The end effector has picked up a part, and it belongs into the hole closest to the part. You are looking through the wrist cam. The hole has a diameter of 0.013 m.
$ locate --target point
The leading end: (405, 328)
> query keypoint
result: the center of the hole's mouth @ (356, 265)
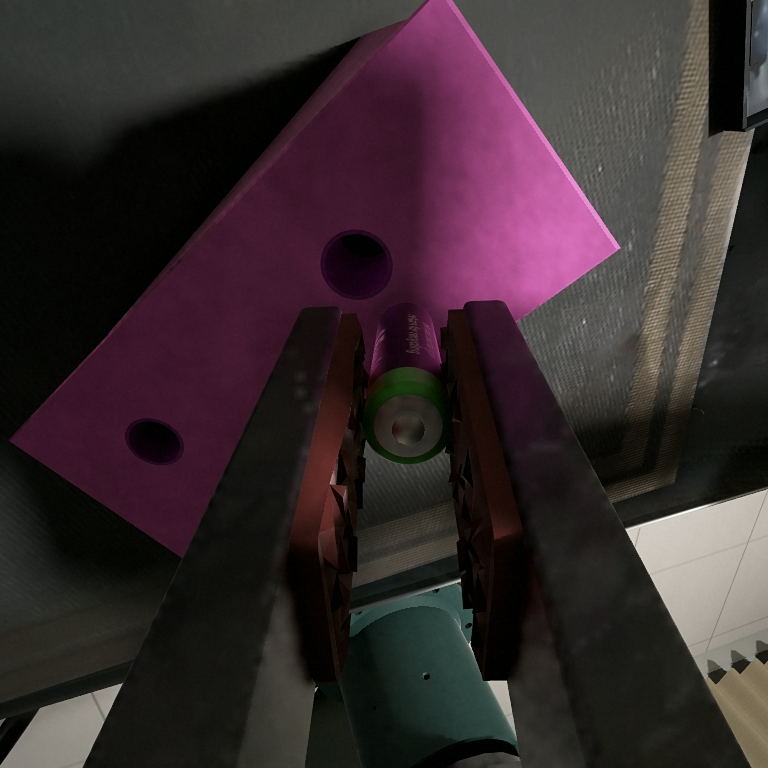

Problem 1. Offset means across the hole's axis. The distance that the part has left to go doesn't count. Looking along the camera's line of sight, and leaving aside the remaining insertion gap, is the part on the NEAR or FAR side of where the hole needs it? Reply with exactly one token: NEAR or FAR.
FAR
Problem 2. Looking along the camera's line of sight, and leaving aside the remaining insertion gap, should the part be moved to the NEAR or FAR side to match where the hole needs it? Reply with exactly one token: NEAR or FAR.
NEAR
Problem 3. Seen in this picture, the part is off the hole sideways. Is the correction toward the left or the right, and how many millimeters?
Toward the left, 11 mm
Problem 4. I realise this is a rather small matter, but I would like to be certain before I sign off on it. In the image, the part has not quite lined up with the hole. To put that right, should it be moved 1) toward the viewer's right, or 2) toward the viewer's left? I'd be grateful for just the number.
2
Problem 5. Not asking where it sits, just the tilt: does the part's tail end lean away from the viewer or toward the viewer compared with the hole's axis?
Toward
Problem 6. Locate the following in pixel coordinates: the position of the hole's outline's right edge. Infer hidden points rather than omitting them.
(388, 270)
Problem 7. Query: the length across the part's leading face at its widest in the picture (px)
55 px
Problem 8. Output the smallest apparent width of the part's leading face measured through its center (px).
53 px
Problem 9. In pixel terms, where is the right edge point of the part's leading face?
(432, 332)
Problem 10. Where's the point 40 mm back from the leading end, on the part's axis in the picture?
(407, 415)
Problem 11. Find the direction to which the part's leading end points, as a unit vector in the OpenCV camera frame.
[0.03, -0.35, 0.94]
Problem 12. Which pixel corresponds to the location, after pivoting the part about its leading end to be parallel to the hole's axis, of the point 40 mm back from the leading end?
(403, 466)
